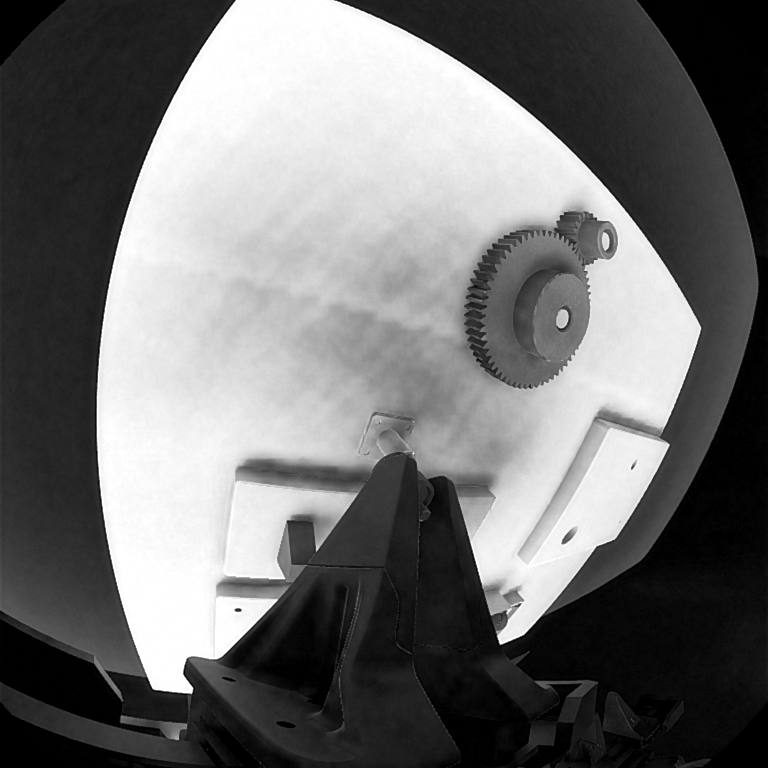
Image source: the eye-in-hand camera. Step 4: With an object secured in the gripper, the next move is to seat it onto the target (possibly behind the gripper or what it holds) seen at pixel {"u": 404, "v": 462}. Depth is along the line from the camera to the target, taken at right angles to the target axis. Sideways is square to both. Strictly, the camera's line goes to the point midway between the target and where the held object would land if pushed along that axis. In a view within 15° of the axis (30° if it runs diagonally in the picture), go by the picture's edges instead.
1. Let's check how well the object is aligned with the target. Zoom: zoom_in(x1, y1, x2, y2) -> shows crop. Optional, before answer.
zoom_in(340, 440, 460, 560)
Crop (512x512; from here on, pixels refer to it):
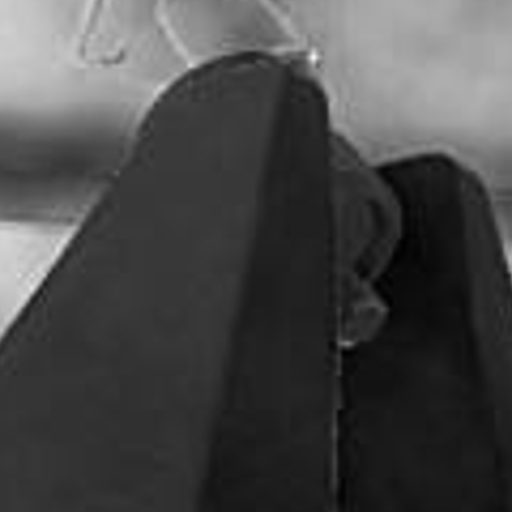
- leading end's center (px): (225, 132)
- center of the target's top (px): (275, 93)
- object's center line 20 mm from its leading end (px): (346, 304)
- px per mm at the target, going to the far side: 9.6
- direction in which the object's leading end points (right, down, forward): [-0.36, -0.35, 0.86]
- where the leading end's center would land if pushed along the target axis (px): (209, 109)
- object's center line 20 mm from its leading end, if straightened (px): (346, 304)
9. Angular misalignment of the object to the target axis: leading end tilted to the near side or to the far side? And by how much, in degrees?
0 degrees
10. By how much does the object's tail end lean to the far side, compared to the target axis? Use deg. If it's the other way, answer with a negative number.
0
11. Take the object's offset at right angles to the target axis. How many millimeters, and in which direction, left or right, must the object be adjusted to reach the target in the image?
4.8 mm, right
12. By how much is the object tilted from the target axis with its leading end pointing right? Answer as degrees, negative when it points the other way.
0
